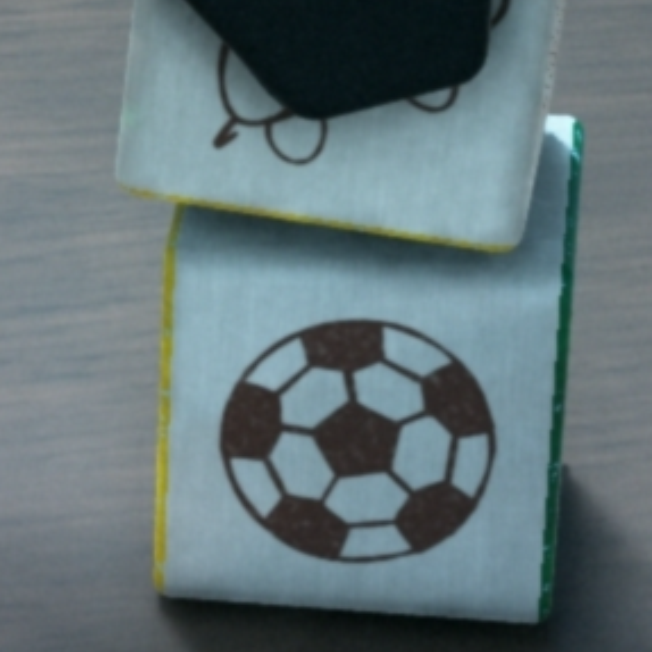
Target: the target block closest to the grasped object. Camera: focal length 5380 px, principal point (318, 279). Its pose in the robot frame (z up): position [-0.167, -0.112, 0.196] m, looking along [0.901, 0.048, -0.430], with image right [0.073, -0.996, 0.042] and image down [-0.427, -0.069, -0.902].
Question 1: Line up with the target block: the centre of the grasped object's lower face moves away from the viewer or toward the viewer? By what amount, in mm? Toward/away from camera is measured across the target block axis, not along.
1.6 mm away
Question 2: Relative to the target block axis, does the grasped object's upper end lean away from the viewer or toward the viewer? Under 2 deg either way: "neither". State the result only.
neither
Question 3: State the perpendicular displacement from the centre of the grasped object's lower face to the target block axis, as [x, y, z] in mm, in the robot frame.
[1.8, -3.4, 0.0]
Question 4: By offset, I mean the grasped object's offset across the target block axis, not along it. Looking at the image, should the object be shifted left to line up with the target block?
No
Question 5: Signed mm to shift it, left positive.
-3.5 mm
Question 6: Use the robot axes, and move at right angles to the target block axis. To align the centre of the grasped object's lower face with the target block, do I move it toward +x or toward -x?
+x
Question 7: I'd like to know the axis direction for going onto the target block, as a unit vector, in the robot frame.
[0.00, 0.00, -1.00]
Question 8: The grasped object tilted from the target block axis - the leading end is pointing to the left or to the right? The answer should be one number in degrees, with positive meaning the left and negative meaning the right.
+4
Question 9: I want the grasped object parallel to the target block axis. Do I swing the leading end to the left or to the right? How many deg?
4 deg right
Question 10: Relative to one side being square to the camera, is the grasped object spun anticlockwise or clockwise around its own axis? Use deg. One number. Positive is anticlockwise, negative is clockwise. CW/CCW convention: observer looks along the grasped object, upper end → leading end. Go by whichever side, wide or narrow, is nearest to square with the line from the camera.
-4
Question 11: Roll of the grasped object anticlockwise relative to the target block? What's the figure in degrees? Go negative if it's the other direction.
-3
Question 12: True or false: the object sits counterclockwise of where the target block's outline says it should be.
False.
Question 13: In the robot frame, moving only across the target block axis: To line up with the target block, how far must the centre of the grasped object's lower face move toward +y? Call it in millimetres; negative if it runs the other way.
-3.4
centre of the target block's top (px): (381, 175)
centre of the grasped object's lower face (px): (337, 148)
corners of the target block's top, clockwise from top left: (200, 84), (586, 110), (575, 272), (162, 244)
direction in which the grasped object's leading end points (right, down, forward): [-0.12, 0.90, 0.43]
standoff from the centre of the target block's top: 2.8 mm
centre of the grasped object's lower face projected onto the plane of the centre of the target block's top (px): (335, 181)
